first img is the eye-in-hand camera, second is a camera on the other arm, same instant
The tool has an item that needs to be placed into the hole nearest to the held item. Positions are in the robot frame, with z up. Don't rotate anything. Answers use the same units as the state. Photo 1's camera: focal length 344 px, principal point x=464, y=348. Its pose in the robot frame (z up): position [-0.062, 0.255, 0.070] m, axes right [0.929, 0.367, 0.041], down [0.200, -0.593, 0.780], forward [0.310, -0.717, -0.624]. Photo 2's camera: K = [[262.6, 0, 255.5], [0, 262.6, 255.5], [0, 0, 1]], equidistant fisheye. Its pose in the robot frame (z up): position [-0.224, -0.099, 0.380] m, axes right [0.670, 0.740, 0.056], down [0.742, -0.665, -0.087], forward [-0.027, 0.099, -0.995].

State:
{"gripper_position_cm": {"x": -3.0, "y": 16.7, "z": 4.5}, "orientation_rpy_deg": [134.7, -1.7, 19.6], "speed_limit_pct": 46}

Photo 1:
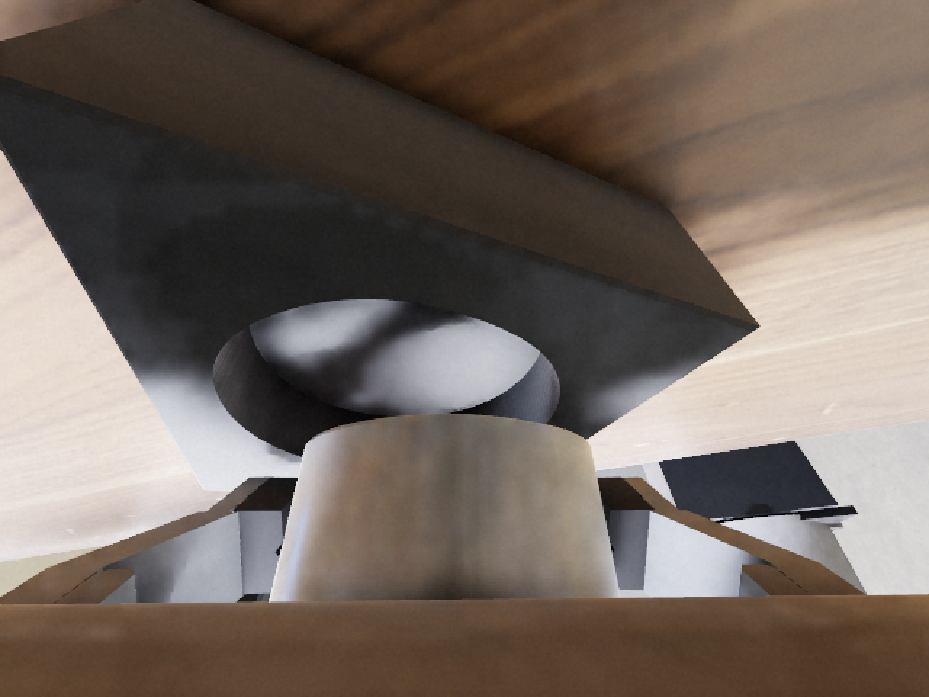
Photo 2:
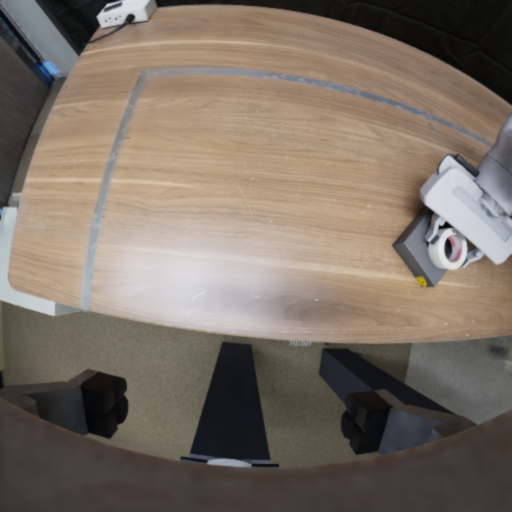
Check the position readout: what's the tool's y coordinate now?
16.7
